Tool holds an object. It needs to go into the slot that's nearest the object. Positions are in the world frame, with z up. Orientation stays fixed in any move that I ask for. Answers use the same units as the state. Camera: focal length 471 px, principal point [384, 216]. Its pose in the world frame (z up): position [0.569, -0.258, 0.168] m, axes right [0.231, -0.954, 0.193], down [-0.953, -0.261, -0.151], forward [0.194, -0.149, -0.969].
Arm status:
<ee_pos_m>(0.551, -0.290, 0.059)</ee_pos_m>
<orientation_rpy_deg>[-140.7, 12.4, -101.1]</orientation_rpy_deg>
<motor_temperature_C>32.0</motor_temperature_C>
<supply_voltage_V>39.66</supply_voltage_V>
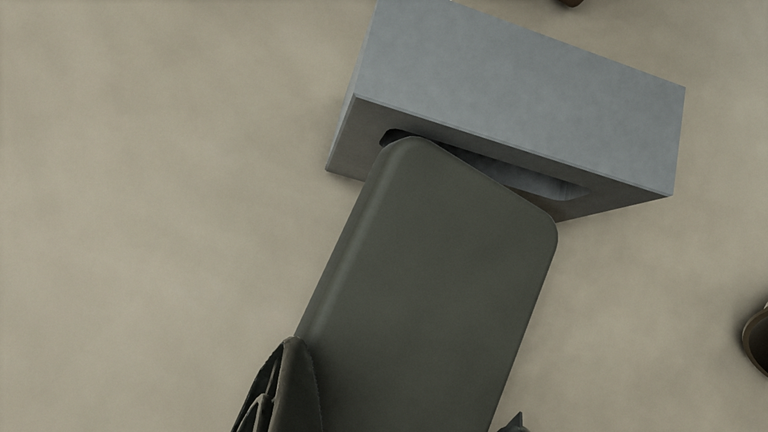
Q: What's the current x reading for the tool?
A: 0.551 m
